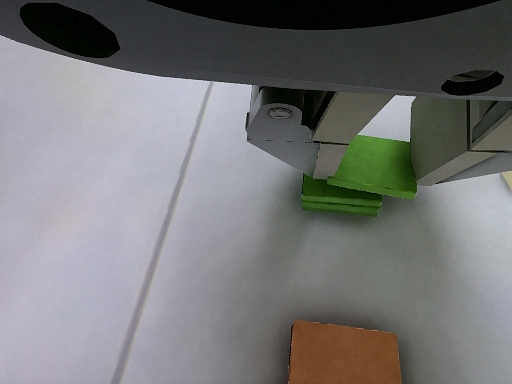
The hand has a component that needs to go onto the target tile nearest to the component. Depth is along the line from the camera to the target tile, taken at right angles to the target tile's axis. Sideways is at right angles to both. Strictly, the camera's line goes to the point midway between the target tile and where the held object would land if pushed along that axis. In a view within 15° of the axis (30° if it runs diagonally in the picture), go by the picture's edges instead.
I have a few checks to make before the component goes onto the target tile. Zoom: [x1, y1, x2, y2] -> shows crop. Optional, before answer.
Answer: [270, 70, 490, 290]
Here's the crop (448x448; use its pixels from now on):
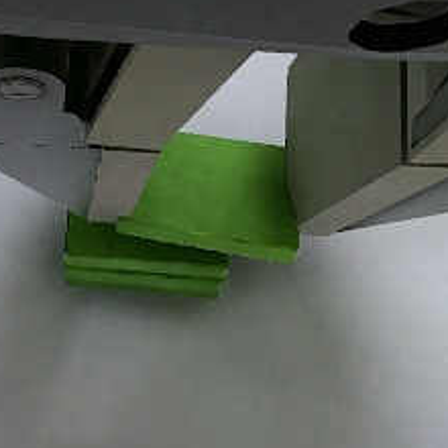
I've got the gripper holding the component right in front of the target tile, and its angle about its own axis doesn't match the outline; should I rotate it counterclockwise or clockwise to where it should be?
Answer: Rotate it 9° counterclockwise.
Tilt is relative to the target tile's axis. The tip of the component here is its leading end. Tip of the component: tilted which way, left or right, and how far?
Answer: 2° to the right
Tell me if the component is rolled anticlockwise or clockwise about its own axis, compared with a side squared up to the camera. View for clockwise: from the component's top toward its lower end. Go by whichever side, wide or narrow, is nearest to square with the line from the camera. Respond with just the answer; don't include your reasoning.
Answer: anticlockwise
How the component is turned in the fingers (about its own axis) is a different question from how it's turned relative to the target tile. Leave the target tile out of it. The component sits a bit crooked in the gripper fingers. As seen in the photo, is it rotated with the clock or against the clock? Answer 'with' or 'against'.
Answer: with
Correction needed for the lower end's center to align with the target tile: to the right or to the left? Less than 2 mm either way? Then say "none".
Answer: left
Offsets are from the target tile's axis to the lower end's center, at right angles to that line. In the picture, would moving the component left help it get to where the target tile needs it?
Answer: Yes
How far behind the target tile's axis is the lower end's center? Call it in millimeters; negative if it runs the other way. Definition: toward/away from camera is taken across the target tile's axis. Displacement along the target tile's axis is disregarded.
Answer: -0.2
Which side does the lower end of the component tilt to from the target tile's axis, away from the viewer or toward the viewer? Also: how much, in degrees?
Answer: toward, 6°
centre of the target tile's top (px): [145, 202]
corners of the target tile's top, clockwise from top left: [72, 146], [218, 155], [231, 268], [63, 254]
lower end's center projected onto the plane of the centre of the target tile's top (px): [202, 215]
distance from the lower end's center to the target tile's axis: 9.5 mm
